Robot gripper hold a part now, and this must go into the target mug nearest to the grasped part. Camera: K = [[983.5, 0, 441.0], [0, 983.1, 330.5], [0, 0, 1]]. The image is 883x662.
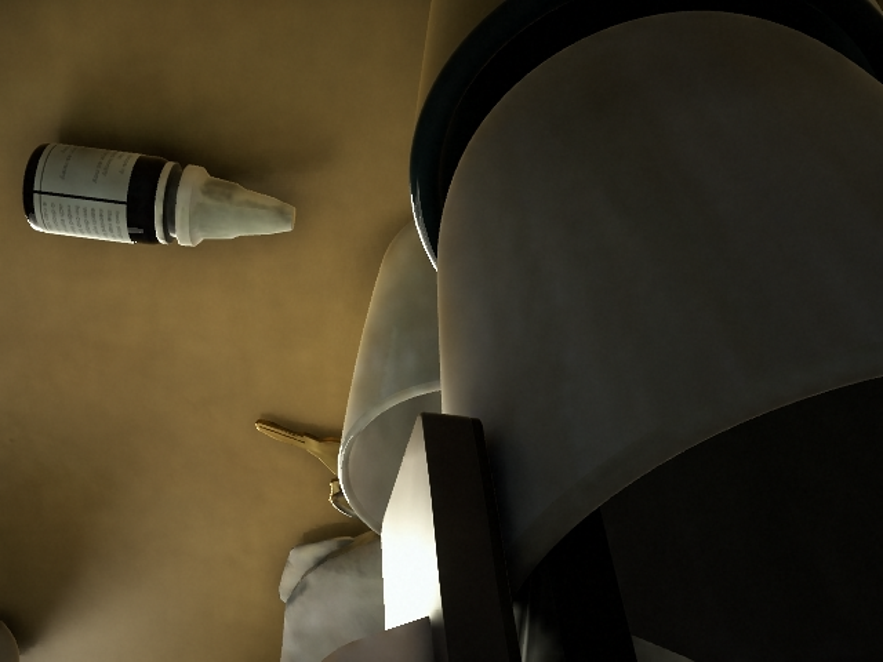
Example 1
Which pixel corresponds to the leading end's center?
[656, 217]

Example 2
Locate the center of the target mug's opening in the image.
[658, 196]

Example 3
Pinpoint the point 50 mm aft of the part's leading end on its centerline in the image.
[754, 420]

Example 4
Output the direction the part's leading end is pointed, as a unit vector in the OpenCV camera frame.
[-0.10, -0.64, 0.76]

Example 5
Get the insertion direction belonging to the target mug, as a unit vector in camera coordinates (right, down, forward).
[0.06, -0.67, 0.74]

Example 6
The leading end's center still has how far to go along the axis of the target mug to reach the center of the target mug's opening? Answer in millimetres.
14.9 mm

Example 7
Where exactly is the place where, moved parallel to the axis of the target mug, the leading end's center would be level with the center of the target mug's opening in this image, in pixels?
[647, 170]

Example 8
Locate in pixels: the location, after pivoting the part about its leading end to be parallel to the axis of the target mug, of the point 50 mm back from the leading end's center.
[693, 429]

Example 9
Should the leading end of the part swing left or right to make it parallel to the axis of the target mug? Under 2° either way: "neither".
Right

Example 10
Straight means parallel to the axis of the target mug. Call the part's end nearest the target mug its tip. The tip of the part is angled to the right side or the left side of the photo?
It is angled to the left side.

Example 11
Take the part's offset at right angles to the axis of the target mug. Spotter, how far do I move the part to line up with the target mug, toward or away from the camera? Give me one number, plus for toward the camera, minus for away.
-6.2 mm

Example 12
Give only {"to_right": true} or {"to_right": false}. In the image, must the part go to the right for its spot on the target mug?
{"to_right": true}

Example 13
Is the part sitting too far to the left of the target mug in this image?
Yes
